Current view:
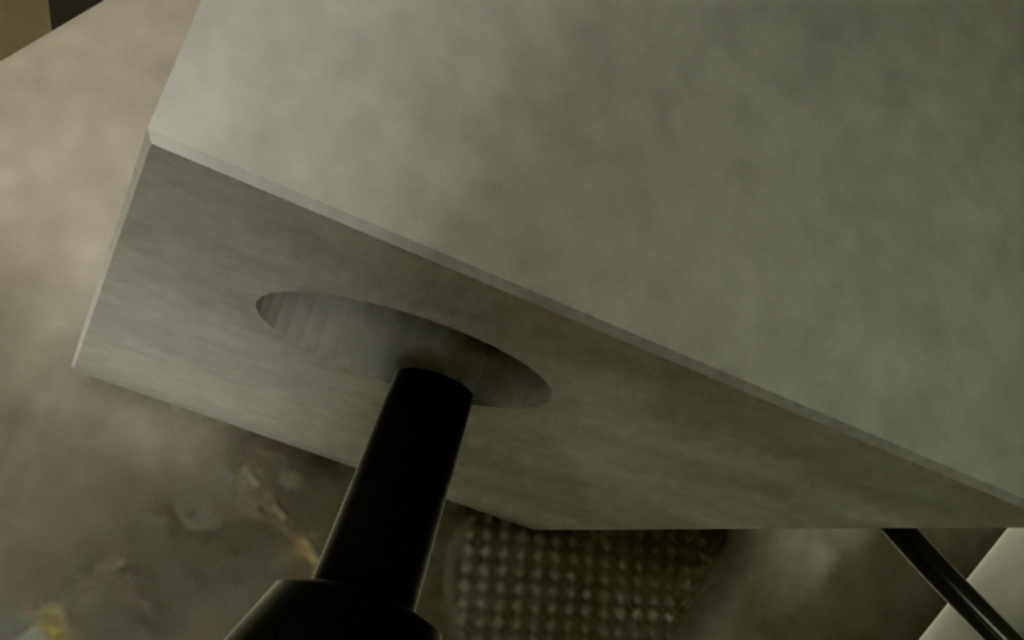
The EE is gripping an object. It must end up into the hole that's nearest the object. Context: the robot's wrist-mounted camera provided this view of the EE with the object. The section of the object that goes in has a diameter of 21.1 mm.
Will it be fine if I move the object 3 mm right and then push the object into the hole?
Not yet. That move goes the wrong way. Tilt the object's tail end 6.2° away from the camera, pivoting on its leading end. Shift the object 3 mm left. Then push it straight in.

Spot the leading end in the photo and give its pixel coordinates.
(434, 386)

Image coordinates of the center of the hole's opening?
(404, 354)

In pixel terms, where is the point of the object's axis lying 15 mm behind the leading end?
(378, 550)

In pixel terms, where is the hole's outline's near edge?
(414, 314)

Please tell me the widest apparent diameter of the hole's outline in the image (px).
309 px

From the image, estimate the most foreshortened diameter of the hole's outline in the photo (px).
73 px

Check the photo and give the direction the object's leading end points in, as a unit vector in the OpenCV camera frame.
[0.28, -0.88, 0.39]

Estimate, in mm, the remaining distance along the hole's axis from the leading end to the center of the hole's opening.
2 mm

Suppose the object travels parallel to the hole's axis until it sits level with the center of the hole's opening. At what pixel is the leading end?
(440, 367)
